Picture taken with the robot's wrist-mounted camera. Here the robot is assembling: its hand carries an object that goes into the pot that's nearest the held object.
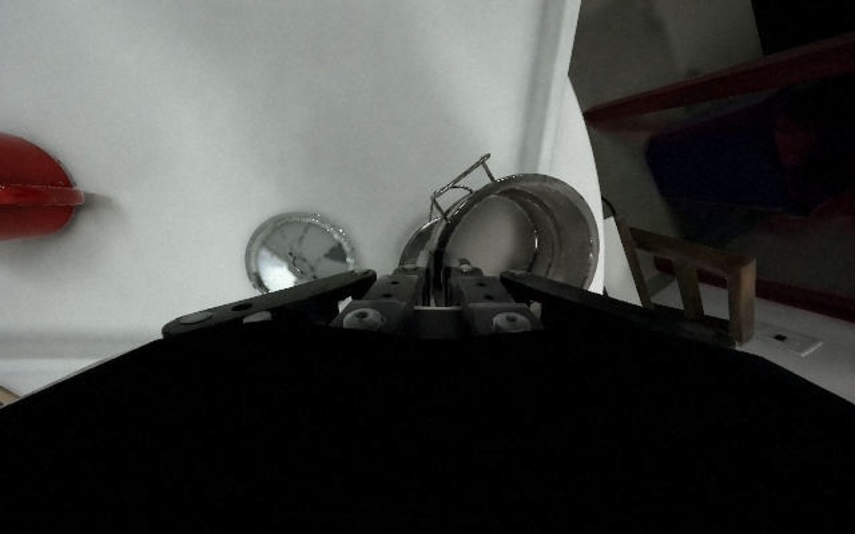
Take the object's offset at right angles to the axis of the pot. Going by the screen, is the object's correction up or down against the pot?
The correction is down on the screen.
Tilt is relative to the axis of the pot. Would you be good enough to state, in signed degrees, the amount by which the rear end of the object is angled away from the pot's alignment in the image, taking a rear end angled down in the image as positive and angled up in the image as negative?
+4°
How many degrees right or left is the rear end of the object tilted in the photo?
5° right.
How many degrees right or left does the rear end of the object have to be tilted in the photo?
5° left.
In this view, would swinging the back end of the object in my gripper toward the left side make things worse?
No
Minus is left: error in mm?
13.4 mm
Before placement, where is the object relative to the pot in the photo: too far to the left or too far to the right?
It's too far to the right.
